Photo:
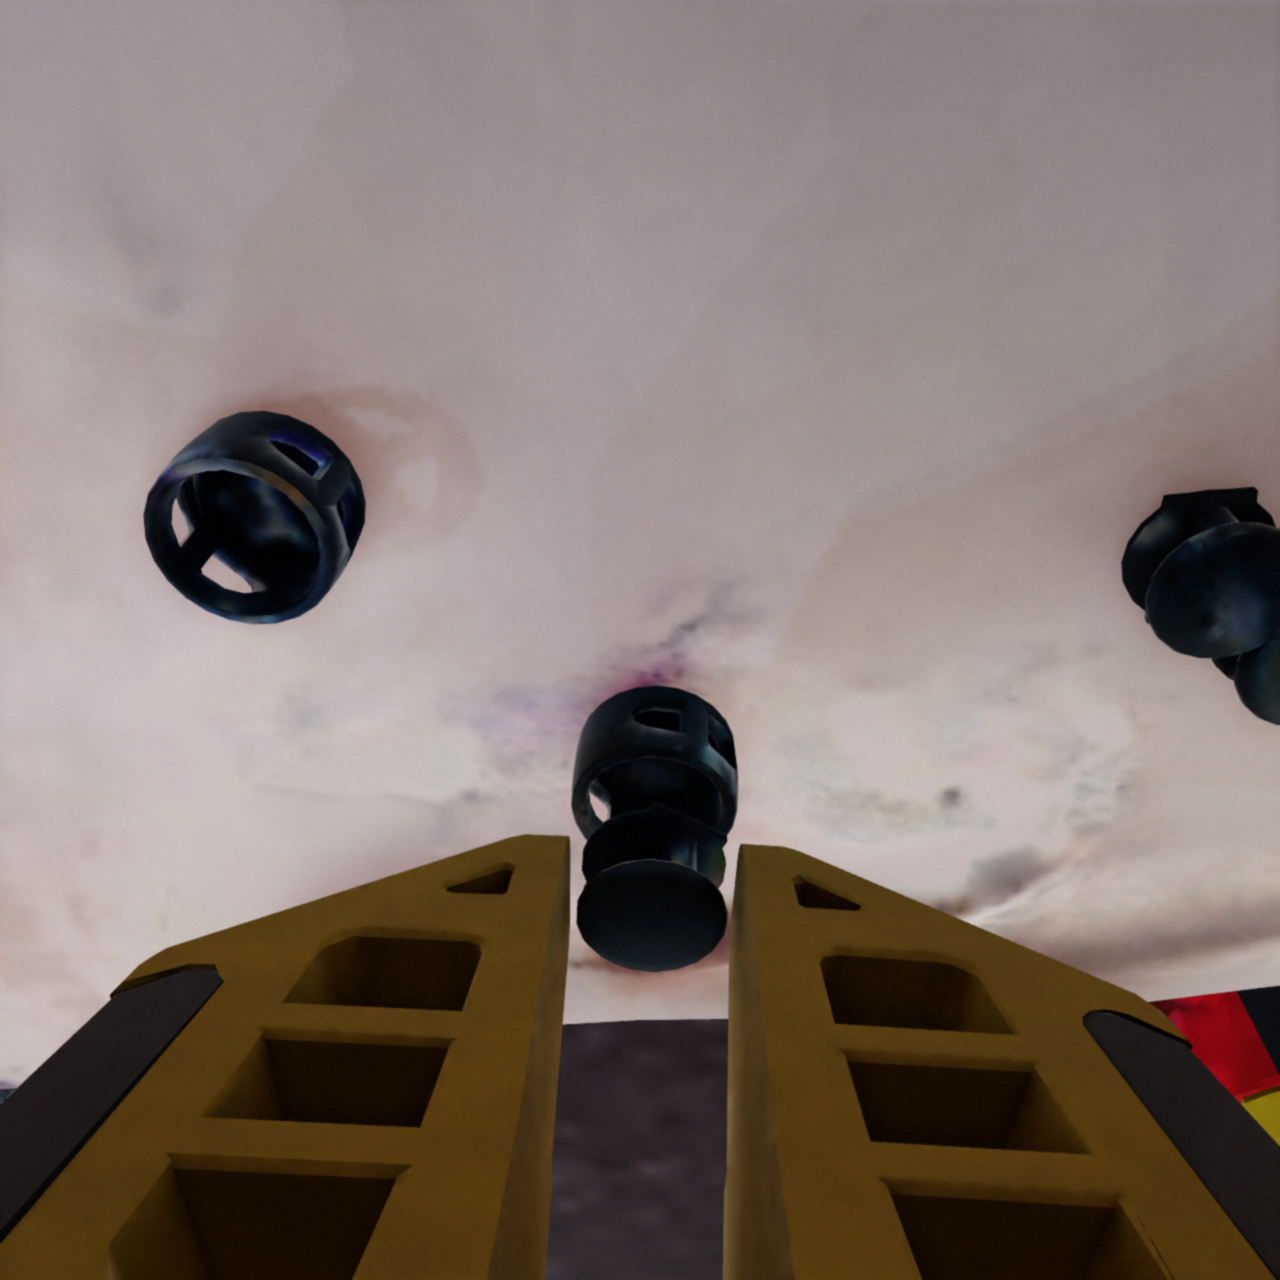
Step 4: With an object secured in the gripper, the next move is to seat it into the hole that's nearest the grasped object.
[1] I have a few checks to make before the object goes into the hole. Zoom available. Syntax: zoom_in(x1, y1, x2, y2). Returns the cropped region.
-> zoom_in(510, 690, 770, 950)
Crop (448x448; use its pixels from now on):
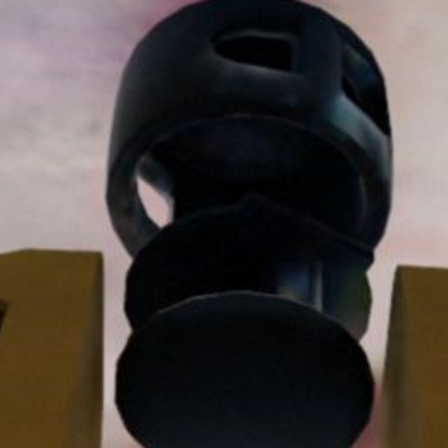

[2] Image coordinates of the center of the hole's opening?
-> [247, 210]

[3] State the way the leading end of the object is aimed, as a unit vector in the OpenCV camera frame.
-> [0.04, -0.57, 0.82]

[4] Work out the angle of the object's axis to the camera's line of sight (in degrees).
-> 46

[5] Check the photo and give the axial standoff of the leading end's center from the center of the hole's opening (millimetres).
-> 6.4

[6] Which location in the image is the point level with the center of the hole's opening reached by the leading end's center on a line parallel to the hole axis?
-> [251, 210]

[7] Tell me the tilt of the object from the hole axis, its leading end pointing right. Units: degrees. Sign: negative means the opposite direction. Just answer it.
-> 0

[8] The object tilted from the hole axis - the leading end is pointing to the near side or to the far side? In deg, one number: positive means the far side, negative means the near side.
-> -1
